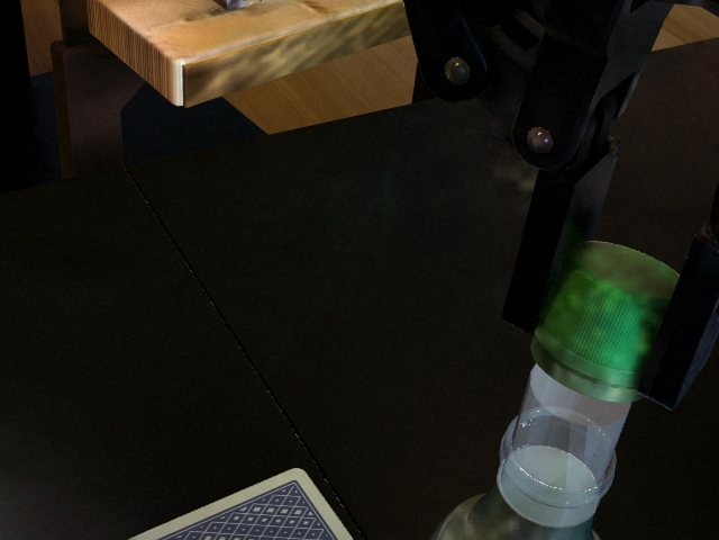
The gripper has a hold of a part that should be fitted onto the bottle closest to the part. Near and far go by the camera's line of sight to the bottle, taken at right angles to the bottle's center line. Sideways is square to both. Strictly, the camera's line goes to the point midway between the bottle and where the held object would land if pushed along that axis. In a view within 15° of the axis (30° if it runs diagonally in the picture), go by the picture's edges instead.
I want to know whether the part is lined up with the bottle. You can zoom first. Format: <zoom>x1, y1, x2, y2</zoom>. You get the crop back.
<zoom>490, 240, 710, 460</zoom>
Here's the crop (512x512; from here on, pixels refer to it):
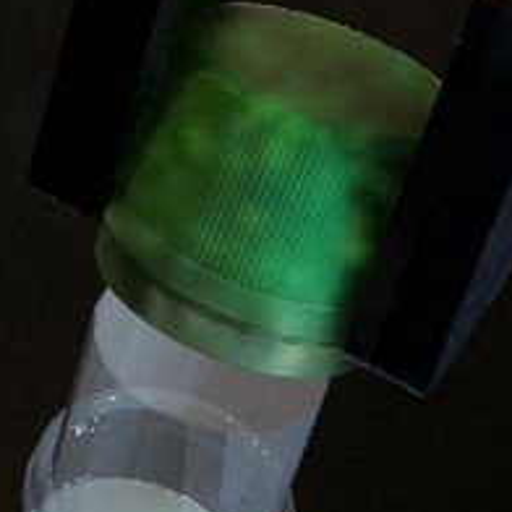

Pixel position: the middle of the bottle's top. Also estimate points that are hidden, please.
(211, 342)

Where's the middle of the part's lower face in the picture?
(232, 295)

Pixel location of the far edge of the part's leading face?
(249, 235)

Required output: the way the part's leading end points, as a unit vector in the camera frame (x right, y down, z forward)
[-0.24, 0.87, 0.44]

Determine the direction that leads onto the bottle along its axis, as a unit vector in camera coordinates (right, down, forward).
[-0.09, 0.76, 0.64]

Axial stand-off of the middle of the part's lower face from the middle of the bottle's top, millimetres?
5.0 mm

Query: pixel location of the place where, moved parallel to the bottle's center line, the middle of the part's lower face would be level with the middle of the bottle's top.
(219, 335)

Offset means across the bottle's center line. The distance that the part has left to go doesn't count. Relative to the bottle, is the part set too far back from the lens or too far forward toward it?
Too far back from the lens, 1.2 mm.

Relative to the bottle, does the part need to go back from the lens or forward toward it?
Forward toward the lens, 1.2 mm.

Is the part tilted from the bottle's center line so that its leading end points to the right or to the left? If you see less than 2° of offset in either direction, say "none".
Left

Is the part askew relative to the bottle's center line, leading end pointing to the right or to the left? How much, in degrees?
4° left

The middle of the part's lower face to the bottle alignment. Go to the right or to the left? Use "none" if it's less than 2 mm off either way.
none

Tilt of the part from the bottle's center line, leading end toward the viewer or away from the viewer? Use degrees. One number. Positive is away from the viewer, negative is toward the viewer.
-16

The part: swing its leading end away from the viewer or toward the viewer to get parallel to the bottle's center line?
Away
